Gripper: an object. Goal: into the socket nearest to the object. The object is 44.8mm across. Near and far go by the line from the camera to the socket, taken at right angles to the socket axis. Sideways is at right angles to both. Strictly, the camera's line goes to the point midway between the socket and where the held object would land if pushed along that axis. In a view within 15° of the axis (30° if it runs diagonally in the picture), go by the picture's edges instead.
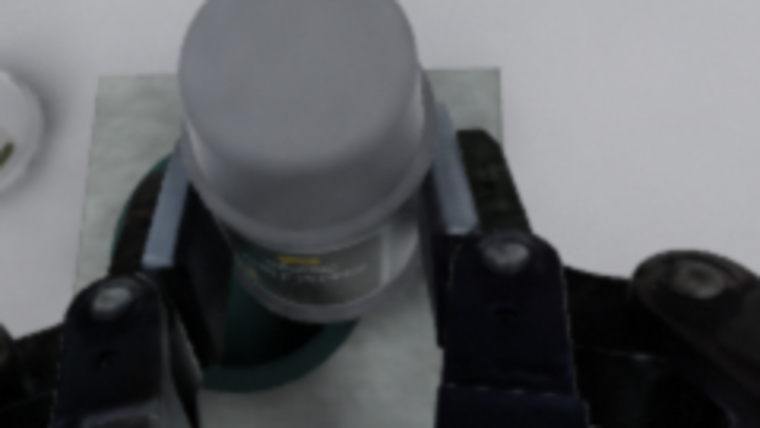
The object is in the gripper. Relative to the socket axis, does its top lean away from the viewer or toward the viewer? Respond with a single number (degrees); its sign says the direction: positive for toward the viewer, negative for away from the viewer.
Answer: -1
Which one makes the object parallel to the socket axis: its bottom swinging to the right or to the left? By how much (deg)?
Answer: 0°
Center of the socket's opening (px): (239, 254)
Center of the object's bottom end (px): (323, 220)
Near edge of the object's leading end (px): (363, 316)
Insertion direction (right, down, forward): [0.13, 0.26, 0.96]
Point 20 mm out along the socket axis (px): (223, 230)
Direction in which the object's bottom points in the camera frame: [0.14, 0.28, 0.95]
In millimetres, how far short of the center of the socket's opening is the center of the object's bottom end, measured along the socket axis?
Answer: Unclear from this far: roughly 0 to 6 mm. A closer look would settle it.
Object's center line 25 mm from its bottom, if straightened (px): (317, 181)
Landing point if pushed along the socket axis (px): (323, 222)
